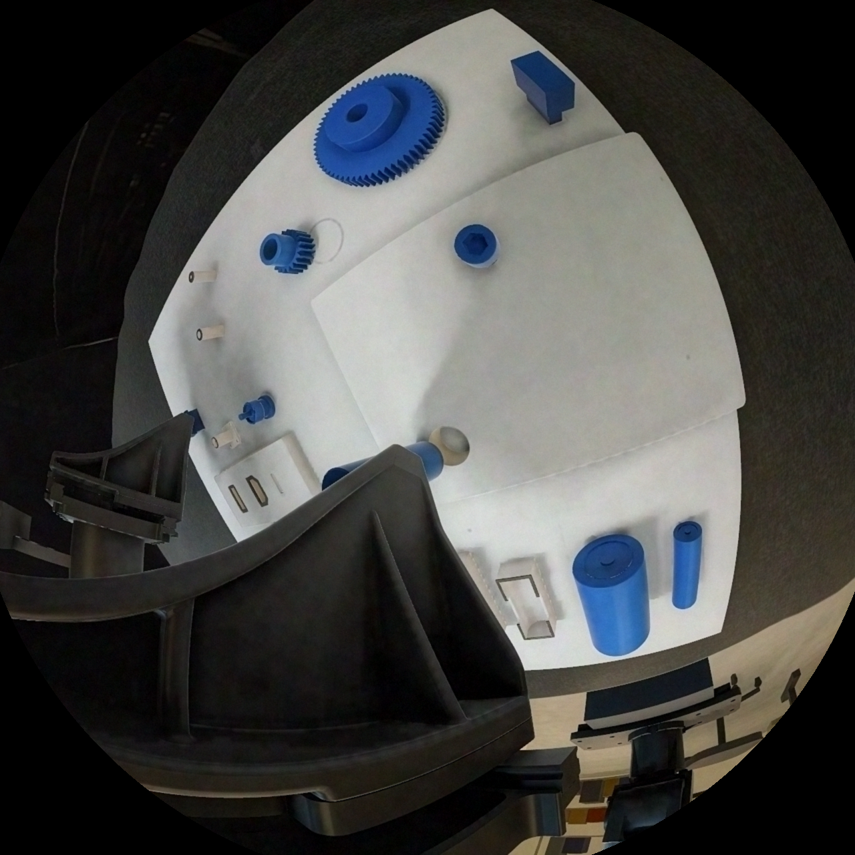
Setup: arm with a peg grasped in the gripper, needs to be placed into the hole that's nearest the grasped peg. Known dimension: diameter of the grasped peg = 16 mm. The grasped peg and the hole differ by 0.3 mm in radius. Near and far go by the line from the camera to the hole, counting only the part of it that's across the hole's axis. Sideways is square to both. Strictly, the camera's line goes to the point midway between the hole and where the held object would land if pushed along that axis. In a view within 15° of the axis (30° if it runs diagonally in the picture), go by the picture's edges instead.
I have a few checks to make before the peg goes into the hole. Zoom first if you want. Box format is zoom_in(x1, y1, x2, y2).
zoom_in(360, 350, 490, 480)
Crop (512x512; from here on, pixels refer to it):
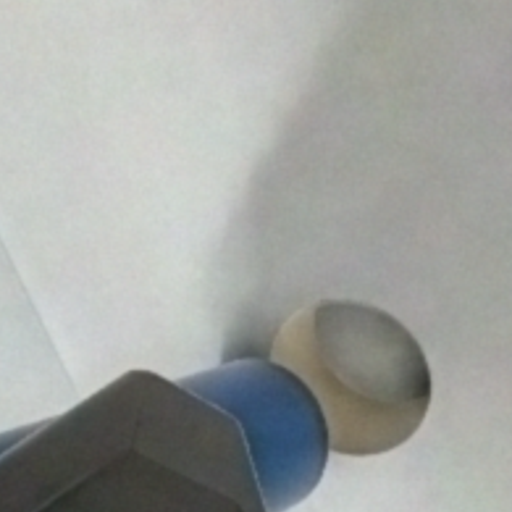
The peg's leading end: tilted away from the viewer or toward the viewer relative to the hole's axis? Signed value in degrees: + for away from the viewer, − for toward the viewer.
6
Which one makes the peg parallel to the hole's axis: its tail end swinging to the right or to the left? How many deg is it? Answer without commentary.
13° right
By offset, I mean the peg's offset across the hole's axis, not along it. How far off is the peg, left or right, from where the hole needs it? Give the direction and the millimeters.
3.3 mm left
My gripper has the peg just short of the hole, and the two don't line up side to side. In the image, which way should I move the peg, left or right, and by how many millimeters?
Right, 3.3 mm
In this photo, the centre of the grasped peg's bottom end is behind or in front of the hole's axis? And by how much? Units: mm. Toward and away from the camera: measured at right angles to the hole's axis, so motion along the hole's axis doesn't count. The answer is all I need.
9.5 mm behind
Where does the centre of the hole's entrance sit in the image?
(348, 379)
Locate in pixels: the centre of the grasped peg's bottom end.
(259, 435)
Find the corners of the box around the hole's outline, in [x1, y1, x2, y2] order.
[270, 300, 429, 455]
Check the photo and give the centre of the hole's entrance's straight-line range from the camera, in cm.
12.4 cm
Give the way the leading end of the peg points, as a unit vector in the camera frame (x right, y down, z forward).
[0.47, -0.11, 0.88]
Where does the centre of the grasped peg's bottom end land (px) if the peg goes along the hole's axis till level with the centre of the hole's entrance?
(272, 420)
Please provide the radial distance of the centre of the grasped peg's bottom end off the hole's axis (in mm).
10.1
